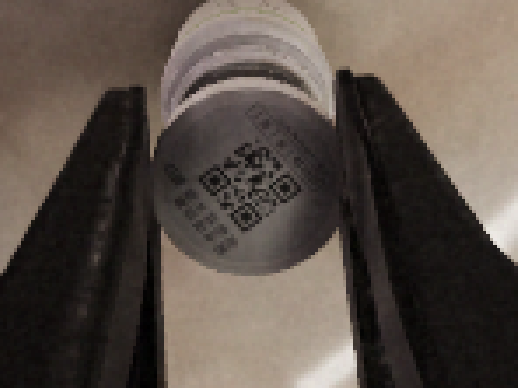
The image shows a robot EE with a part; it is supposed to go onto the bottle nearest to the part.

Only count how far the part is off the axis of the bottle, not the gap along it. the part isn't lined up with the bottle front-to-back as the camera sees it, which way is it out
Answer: back, away from the camera
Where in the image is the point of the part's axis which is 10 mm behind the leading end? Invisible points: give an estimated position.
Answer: (250,182)
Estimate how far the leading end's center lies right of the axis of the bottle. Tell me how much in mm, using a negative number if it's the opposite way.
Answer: 0.0
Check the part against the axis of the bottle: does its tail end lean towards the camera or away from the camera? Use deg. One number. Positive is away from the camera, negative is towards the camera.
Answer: -10
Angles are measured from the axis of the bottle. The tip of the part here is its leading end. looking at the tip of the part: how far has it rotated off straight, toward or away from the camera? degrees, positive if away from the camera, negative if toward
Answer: +10°
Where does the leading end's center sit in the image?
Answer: (250,168)
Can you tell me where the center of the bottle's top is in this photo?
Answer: (249,131)
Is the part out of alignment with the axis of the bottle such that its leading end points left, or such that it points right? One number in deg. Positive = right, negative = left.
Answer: 0
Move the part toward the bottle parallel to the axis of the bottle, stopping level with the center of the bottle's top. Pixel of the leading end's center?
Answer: (249,151)
